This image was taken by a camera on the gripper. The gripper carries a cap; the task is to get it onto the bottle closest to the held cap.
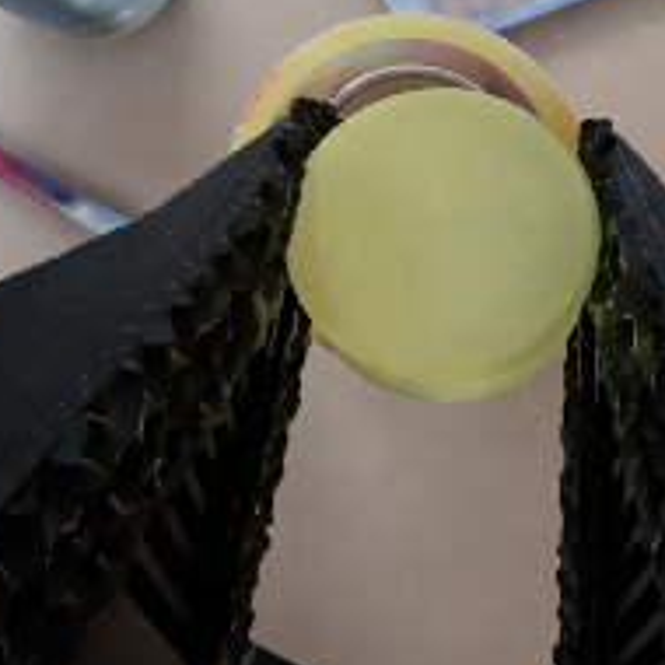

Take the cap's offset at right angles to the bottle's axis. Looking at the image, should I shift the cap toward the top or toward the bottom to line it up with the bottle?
Shift it toward the top of the image.
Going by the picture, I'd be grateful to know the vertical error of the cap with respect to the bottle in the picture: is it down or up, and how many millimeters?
Down, 11.5 mm
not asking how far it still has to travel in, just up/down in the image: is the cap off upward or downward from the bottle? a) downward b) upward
a
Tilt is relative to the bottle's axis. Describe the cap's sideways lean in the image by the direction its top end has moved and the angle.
Left, 5°
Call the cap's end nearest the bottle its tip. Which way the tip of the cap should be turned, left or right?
It should be turned to the left.
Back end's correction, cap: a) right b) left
a
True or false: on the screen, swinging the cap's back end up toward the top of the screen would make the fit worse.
True
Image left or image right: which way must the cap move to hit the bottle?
Image left
